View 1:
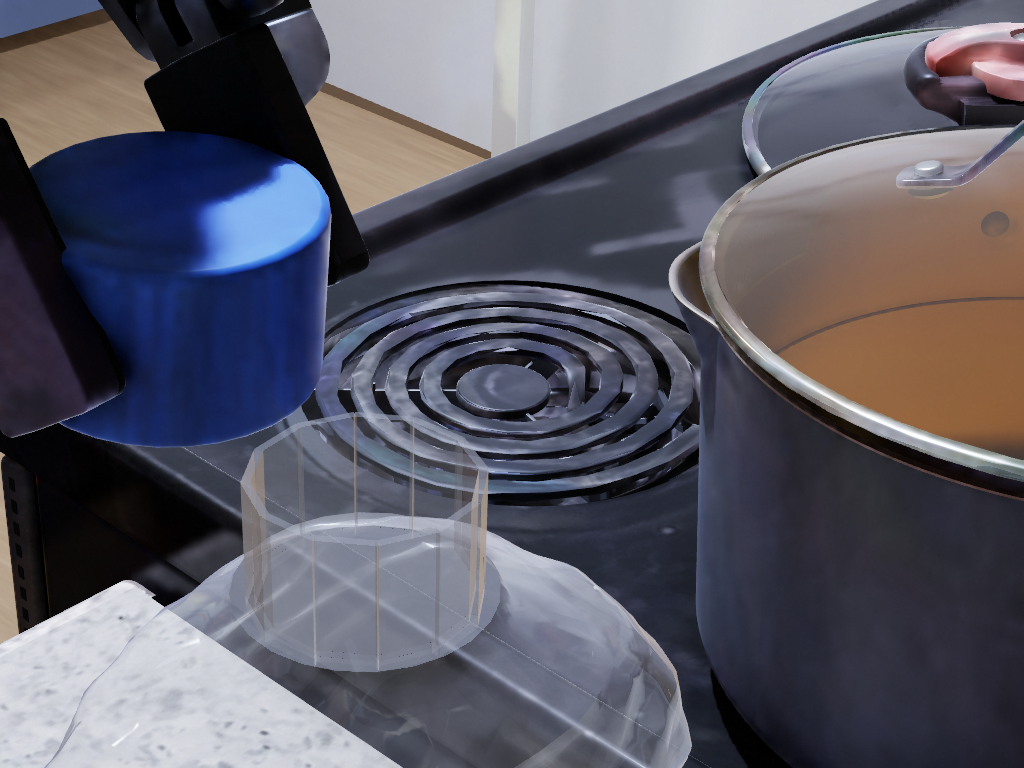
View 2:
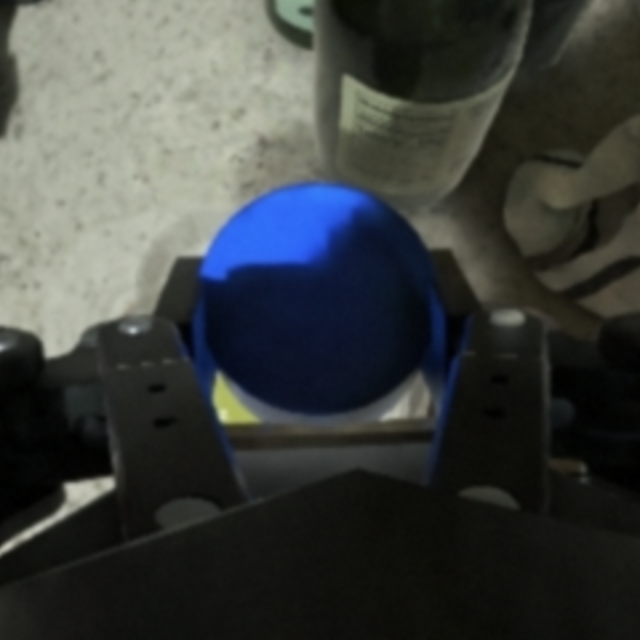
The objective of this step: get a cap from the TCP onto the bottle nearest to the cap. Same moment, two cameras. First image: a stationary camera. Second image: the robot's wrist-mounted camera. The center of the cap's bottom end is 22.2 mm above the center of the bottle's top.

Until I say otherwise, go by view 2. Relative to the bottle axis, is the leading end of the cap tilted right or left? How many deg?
1° right

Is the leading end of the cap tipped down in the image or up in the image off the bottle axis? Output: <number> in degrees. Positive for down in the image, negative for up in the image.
4

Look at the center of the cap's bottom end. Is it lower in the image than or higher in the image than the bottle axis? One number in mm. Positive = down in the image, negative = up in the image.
14.7
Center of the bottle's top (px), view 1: [365, 475]
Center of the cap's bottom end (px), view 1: [169, 366]
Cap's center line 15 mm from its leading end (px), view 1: [169, 271]
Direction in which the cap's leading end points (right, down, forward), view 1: [-0.09, 0.84, 0.53]
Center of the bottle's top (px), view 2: [213, 286]
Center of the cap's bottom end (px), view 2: [318, 333]
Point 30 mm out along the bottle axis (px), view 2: [199, 248]
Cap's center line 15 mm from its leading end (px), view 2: [319, 311]
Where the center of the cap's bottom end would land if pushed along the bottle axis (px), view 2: [317, 352]
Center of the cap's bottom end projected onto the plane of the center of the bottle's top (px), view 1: [177, 500]
